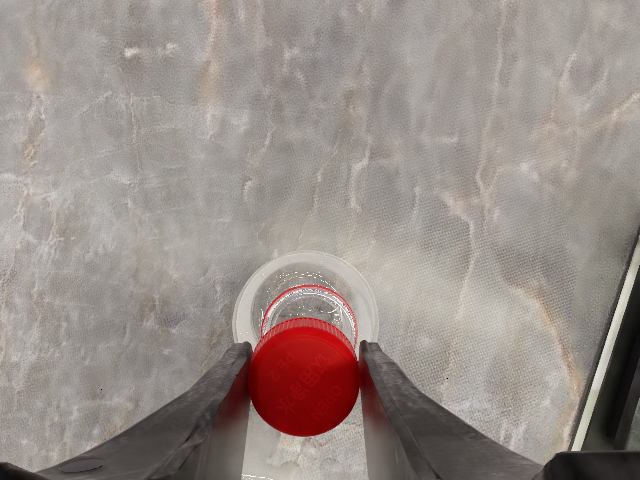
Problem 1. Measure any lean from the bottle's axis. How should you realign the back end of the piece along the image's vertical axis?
Tilt it up
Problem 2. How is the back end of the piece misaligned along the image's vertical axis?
Tilted down
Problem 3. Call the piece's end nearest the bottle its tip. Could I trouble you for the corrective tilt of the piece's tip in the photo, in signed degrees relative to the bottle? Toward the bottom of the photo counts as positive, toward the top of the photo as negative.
+9°
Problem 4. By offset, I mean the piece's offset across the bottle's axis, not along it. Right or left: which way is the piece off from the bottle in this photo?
It's off to the left.
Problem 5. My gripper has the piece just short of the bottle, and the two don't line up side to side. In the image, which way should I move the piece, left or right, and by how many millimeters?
Right, 1.6 mm
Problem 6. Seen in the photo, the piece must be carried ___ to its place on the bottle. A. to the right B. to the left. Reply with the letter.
A
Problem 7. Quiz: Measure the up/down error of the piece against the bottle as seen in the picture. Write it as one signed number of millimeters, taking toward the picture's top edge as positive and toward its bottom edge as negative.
-8.8 mm
